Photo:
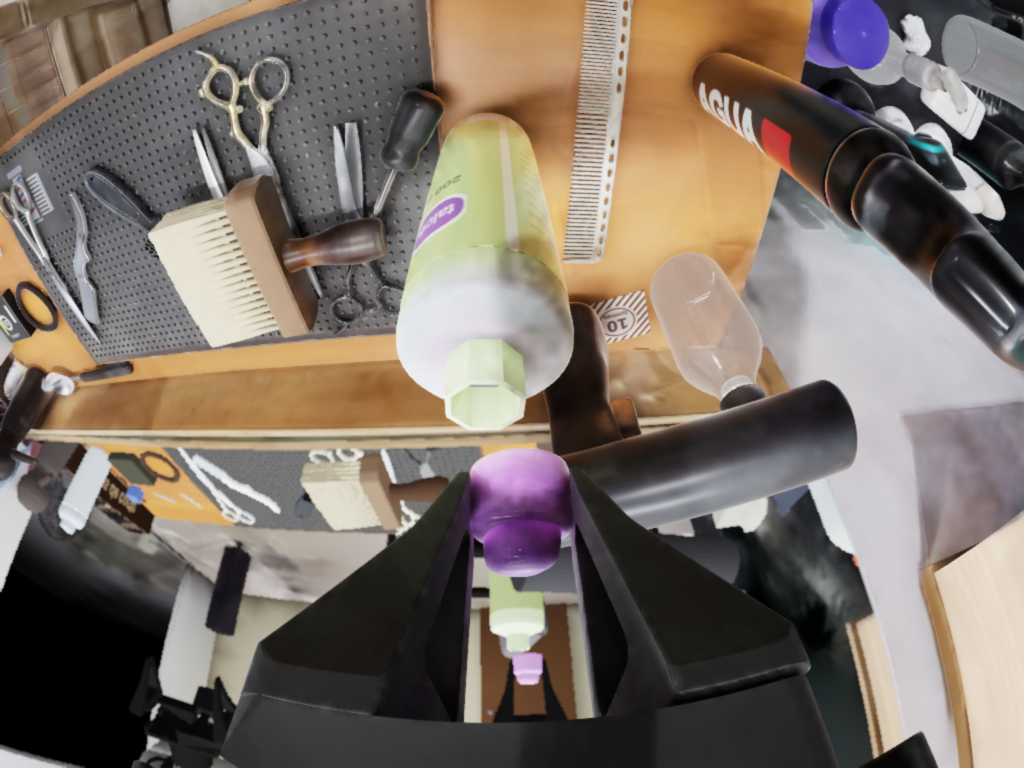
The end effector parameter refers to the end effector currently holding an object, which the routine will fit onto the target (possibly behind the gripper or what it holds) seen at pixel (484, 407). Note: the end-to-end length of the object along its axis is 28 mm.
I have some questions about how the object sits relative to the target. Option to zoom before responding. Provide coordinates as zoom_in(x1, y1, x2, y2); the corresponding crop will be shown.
zoom_in(330, 290, 610, 570)
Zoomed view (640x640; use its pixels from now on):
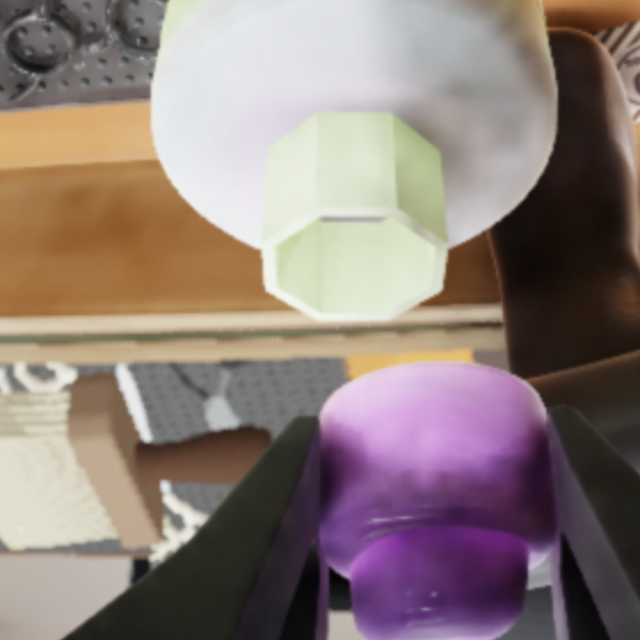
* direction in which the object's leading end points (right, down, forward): [-0.04, -0.76, 0.65]
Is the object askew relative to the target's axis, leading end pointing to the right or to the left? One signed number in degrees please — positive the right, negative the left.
0
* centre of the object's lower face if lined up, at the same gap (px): [354, 345]
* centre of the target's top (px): [354, 268]
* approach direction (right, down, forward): [-0.04, -0.75, 0.66]
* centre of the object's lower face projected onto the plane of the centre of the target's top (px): [427, 345]
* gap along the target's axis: 10.5 mm
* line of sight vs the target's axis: 52 degrees
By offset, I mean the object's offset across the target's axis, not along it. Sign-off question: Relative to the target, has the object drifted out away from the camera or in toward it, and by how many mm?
Out away from the camera, 16.2 mm
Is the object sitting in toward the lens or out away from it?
out
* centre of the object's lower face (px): [432, 417]
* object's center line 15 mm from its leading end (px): [438, 531]
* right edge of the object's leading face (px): [545, 412]
